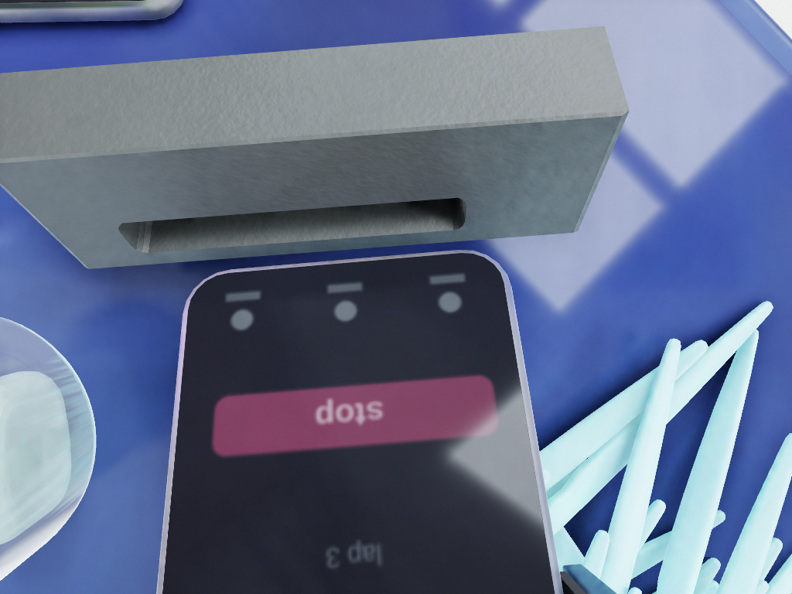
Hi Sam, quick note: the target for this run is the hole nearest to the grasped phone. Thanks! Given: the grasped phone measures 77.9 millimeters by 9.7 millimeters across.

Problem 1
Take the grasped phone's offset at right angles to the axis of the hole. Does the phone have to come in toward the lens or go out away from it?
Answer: in
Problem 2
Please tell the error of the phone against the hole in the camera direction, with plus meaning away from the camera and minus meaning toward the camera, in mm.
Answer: +6 mm
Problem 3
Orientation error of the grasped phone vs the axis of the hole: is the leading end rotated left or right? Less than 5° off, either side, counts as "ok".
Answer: ok
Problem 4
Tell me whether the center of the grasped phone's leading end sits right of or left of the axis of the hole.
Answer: right
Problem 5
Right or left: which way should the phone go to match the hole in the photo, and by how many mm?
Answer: Left, 12 mm
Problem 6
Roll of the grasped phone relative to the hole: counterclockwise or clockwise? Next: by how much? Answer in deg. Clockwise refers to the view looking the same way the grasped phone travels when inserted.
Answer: counterclockwise, 0.8°
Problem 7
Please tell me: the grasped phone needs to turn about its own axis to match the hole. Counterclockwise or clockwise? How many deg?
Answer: clockwise, 0.8°
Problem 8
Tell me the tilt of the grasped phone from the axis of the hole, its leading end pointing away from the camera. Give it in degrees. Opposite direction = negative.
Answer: 0.6
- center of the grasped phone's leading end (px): (346, 265)
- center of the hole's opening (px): (295, 226)
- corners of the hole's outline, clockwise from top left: (112, 223), (467, 197), (464, 229), (137, 253)
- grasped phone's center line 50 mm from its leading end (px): (353, 471)
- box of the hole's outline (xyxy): [112, 197, 467, 253]
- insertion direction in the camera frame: [-0.06, -0.90, 0.43]
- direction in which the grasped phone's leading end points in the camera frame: [-0.07, -0.89, 0.44]
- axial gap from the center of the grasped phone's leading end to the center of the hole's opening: 7 mm
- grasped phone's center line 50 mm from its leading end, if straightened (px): (352, 472)
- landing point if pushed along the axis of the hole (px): (345, 240)
